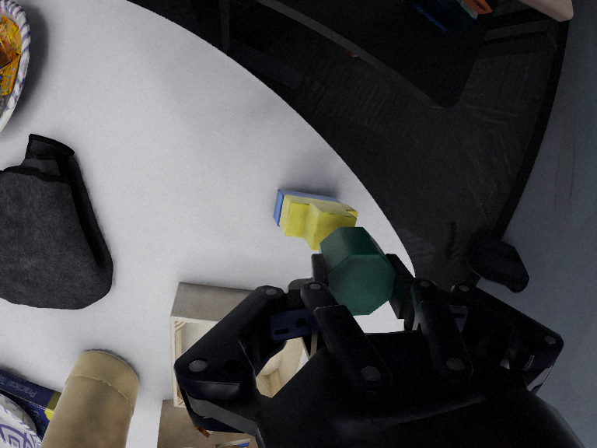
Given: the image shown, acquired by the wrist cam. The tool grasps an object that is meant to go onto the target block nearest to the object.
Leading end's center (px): (347, 254)
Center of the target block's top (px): (334, 234)
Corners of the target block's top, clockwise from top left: (319, 211), (358, 217), (347, 254), (310, 250)
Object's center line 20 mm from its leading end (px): (353, 268)
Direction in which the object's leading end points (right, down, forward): [-0.02, -0.33, 0.94]
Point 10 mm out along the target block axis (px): (339, 238)
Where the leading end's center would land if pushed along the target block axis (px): (331, 236)
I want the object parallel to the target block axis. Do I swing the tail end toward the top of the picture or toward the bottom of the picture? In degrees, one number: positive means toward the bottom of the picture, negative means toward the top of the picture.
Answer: -1
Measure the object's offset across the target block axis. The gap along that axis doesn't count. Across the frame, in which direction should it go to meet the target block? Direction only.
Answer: right
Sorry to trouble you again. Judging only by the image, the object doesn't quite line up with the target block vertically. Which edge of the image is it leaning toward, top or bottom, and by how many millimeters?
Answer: Bottom, 1.5 mm
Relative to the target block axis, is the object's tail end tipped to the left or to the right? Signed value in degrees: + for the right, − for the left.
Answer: -12
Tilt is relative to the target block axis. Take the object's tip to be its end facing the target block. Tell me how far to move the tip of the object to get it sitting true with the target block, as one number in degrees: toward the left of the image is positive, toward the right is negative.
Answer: 12°
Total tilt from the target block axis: 12°
